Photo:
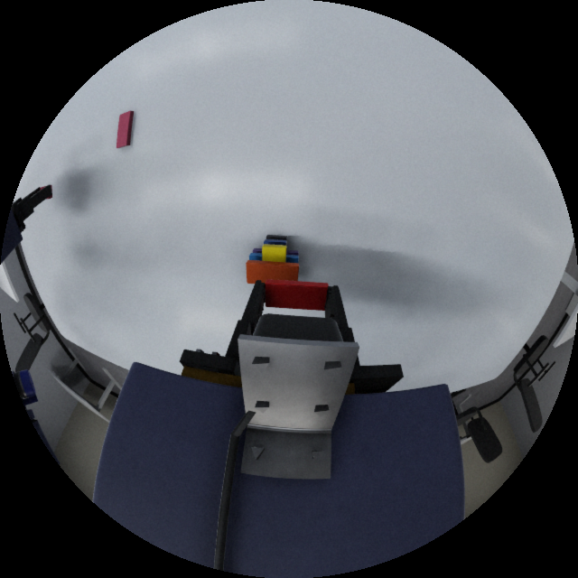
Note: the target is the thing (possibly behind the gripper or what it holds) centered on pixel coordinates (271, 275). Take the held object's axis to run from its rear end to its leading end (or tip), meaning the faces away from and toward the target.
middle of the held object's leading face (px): (296, 292)
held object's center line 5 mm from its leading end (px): (296, 296)
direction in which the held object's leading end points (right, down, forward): [0.06, -0.51, 0.86]
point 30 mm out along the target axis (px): (266, 296)
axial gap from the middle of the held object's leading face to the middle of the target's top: 24 mm
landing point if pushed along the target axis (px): (297, 276)

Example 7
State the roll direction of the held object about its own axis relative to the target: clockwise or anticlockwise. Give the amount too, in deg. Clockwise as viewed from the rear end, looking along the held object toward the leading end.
1 degree anticlockwise

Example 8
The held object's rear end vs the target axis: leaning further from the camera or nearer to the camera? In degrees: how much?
1 degree nearer
